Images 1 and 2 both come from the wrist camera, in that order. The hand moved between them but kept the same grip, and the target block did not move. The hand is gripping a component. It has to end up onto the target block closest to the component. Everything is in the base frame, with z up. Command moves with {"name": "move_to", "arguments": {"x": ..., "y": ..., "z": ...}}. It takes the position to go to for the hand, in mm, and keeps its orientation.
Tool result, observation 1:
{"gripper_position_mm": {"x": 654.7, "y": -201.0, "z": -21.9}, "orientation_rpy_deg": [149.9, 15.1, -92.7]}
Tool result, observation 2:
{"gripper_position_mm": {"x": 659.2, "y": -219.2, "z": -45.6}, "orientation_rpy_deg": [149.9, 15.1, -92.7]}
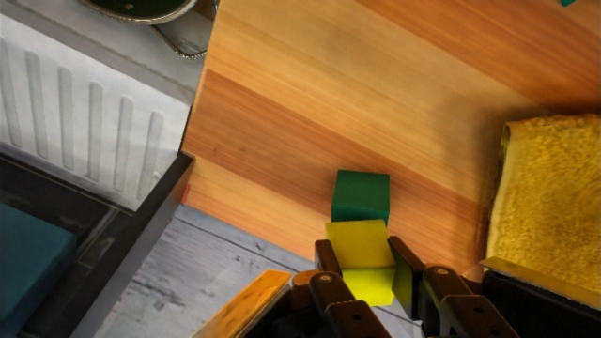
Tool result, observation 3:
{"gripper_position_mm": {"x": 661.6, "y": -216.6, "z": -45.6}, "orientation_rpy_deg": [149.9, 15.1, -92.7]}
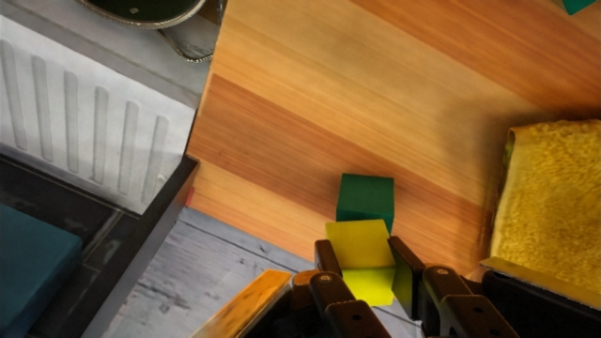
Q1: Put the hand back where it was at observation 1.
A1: {"name": "move_to", "arguments": {"x": 654.7, "y": -201.0, "z": -21.9}}

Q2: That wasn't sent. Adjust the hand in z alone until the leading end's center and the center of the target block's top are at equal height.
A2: {"name": "move_to", "arguments": {"x": 661.6, "y": -216.6, "z": -51.8}}

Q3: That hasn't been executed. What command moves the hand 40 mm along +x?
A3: {"name": "move_to", "arguments": {"x": 701.6, "y": -216.6, "z": -45.6}}
